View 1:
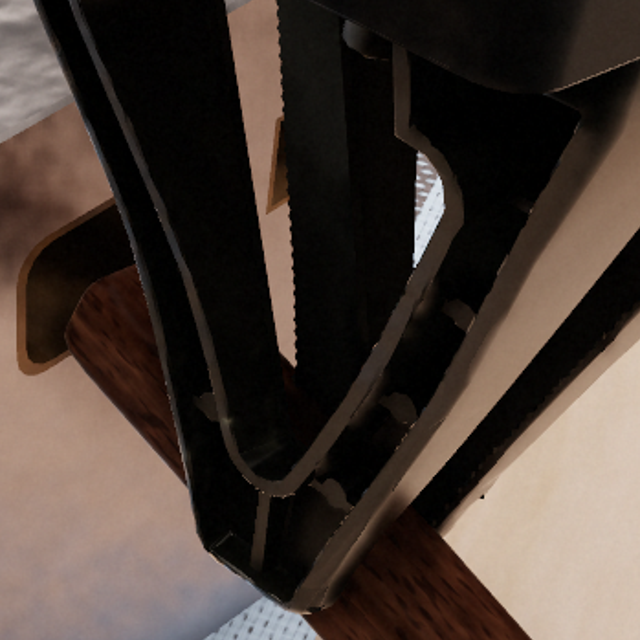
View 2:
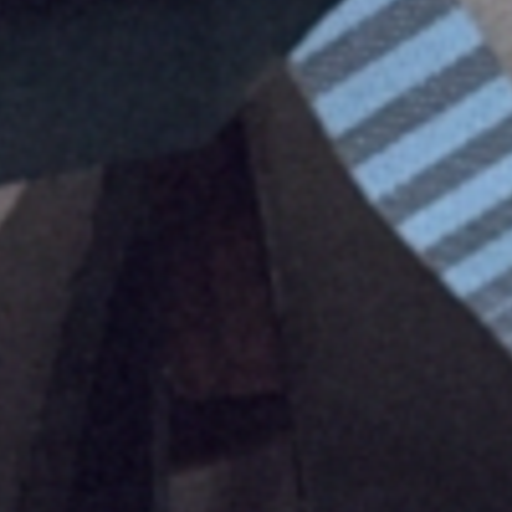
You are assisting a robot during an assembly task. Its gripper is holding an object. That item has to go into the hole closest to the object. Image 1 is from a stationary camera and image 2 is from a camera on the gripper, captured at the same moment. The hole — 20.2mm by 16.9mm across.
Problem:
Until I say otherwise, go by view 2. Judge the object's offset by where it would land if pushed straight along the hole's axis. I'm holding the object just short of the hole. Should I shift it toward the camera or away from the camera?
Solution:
I should shift it away from the camera.
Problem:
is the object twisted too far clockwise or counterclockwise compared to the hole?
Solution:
clockwise
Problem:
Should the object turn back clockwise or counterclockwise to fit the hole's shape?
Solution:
counterclockwise
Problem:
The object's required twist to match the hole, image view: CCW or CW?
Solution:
CCW
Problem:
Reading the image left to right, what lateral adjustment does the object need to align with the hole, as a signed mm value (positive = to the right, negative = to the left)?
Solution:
-2.2 mm
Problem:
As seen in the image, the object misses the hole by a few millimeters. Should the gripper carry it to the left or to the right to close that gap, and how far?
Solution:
To the left, 2.2 mm
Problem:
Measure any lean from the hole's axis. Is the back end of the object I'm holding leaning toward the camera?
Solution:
No.
